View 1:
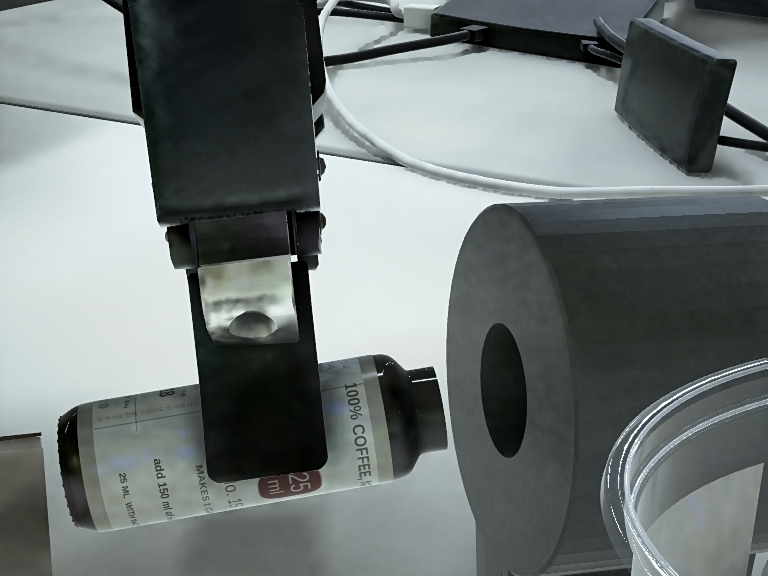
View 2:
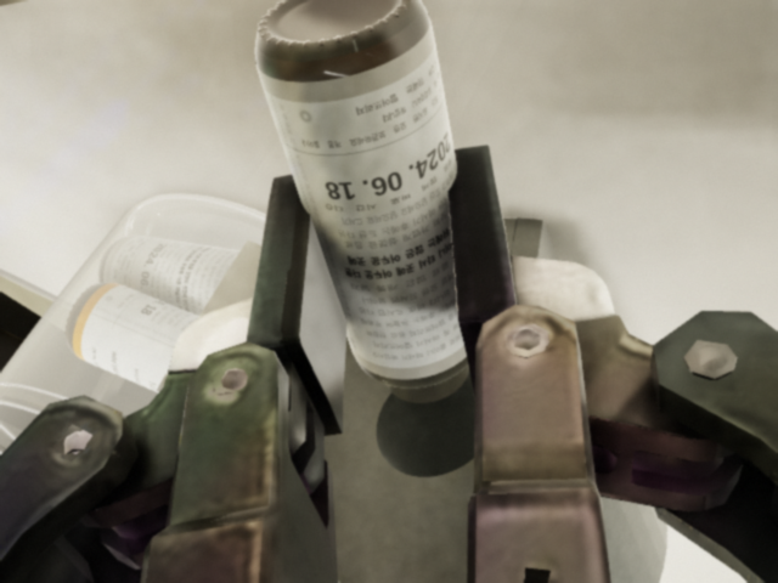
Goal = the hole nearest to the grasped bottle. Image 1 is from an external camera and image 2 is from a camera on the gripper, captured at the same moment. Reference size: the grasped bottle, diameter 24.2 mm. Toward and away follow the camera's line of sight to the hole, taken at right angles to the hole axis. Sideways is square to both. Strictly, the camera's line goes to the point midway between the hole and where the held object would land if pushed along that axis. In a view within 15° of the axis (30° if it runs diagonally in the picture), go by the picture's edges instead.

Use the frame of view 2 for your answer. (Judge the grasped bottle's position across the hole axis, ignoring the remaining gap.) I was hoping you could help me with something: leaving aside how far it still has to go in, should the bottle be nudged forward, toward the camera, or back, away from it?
forward
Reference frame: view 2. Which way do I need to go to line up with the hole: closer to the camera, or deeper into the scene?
Closer to the camera.
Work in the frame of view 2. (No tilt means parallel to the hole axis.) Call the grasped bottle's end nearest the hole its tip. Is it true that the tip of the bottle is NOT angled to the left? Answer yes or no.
no
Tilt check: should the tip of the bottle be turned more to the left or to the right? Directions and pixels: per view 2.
right
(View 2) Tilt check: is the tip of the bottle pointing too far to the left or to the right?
left
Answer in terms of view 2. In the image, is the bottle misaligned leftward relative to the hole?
No
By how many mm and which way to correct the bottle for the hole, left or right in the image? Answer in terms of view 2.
3 mm left
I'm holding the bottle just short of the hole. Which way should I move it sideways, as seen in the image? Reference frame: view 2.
Left.
